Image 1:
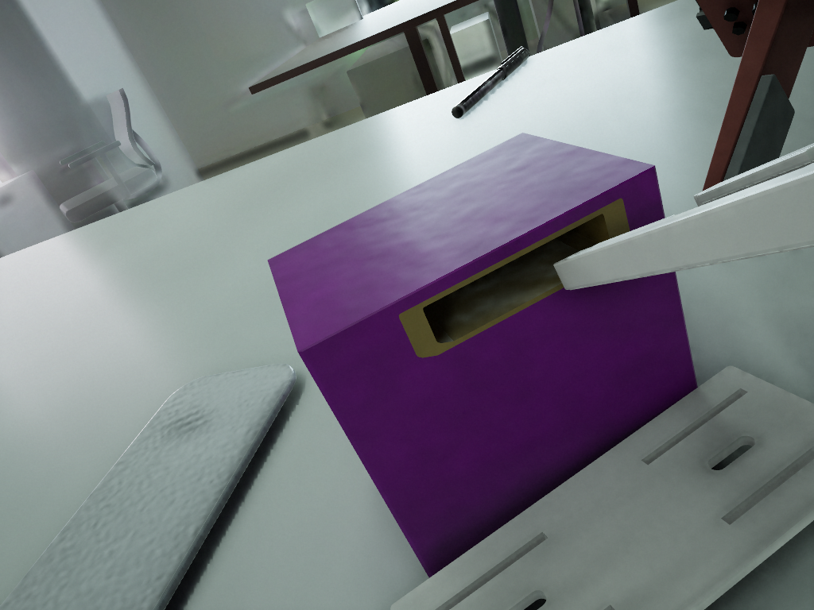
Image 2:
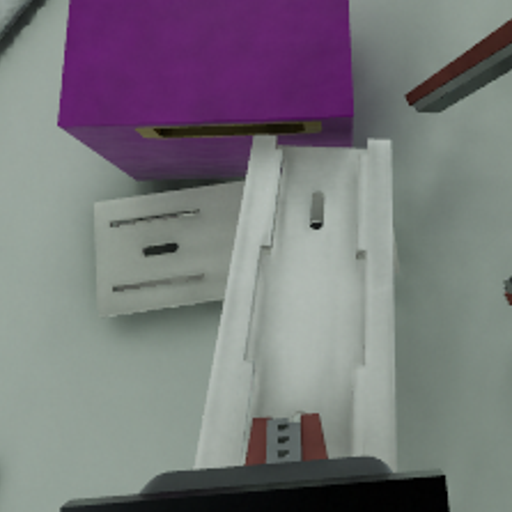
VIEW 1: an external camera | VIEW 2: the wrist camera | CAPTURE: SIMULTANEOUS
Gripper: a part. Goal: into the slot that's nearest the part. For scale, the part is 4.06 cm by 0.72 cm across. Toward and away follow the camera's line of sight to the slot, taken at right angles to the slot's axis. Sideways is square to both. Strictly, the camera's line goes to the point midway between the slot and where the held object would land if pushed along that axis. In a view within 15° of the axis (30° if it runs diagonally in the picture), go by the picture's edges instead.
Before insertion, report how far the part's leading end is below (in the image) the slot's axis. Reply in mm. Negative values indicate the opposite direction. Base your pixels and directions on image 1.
-20.3
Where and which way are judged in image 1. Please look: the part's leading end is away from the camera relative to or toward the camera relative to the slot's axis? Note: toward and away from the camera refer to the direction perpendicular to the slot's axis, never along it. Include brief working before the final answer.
Image 1: leading end at (643, 236), slot at (521, 280)
Image 2: leading end at (322, 144), slot at (230, 130)
Let g be the gap along the axis, d the offset away from image 1's camera, and s the offset downward in image 1
s ≈ -20.3 mm
In image 1 it looks 15.3 mm out along the axis: 0.57 g + 0.81 d + 0.11 s = 15.3
In image 2 it looks 3.9 mm out along the axis: 0.96 g + 0.18 d + 0.19 s = 3.9
Solving: g = 4.6 mm, d = 18.4 mm
=> away
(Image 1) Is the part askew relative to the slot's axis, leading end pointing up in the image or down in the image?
down
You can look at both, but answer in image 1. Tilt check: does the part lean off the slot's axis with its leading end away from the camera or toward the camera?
away
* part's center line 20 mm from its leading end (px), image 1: (690, 221)
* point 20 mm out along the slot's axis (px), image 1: (572, 316)
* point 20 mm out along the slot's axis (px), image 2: (229, 197)
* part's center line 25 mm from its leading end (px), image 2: (316, 212)
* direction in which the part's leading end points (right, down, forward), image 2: [0.06, -0.68, 0.73]
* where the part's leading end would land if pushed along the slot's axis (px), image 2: (321, 128)
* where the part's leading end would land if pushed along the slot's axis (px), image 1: (629, 231)
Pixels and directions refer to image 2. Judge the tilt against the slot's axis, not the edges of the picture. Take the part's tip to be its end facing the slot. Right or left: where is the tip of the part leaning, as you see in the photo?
right
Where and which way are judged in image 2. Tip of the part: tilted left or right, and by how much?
Right by 7°
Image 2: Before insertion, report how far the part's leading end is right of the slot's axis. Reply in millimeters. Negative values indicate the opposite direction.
+27.3
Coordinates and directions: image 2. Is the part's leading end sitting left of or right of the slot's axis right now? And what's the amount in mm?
right, 27.3 mm
